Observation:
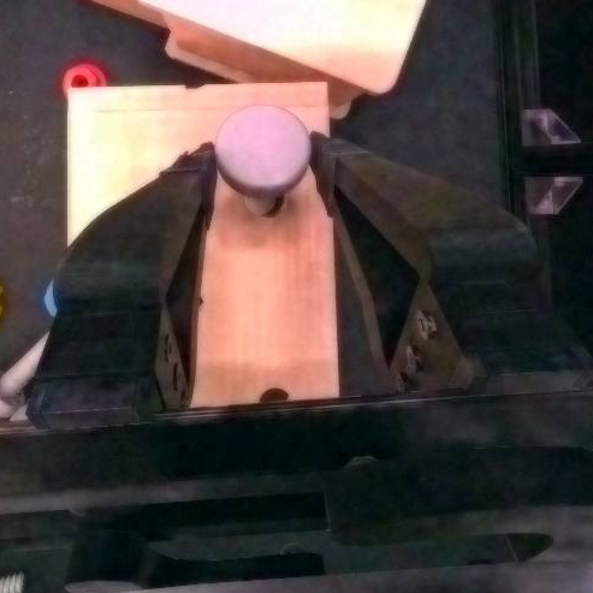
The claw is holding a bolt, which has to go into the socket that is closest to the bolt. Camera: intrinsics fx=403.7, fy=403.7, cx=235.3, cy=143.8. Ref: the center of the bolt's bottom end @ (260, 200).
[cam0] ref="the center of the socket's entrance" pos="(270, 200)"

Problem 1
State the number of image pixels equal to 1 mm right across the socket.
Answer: 2.1
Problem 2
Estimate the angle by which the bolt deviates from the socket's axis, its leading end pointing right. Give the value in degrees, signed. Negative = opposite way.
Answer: 2
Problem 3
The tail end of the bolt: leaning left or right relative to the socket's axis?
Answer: Left
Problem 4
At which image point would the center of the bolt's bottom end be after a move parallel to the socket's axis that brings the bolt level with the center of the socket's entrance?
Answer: (259, 199)
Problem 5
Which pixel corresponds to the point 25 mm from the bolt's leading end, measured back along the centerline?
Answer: (261, 178)
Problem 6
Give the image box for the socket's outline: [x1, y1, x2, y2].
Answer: [252, 182, 287, 217]
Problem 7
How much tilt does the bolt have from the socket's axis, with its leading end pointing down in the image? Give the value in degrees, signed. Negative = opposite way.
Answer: 26
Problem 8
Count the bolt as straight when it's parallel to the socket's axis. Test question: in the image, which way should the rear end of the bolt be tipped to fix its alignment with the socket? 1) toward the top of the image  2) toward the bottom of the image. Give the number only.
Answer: 2
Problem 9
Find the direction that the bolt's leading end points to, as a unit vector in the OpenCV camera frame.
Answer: [0.04, 0.48, 0.88]
